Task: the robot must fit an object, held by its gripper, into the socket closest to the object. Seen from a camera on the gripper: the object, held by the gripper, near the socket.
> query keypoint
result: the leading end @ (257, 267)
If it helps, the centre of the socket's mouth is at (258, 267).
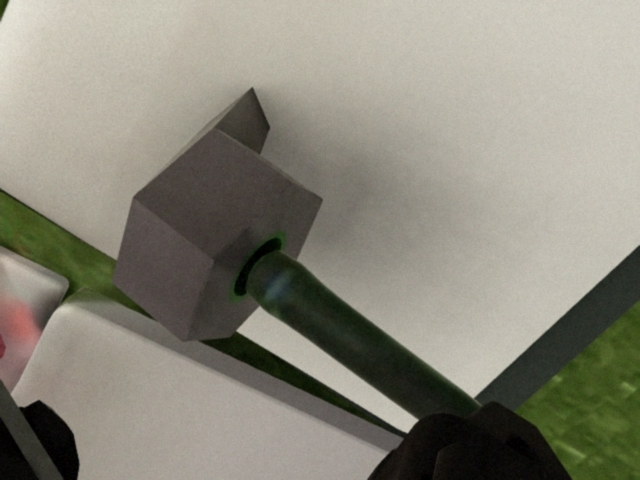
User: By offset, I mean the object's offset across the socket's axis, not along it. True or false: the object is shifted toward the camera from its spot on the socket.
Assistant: True
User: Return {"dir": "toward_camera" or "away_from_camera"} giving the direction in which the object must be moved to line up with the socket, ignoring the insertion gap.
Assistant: {"dir": "away_from_camera"}
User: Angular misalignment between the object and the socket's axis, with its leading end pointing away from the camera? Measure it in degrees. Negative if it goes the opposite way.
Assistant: -1
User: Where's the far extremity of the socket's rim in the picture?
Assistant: (267, 273)
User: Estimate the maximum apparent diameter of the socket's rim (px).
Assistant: 72
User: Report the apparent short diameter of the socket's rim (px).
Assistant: 24
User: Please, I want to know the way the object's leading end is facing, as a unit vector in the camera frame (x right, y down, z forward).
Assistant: [-0.78, -0.56, 0.27]
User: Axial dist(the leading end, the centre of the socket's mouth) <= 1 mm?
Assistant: No
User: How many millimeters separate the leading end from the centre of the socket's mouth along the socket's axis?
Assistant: 2.8 mm
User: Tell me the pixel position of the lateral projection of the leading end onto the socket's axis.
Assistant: (265, 272)
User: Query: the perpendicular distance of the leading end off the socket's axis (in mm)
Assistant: 7.9
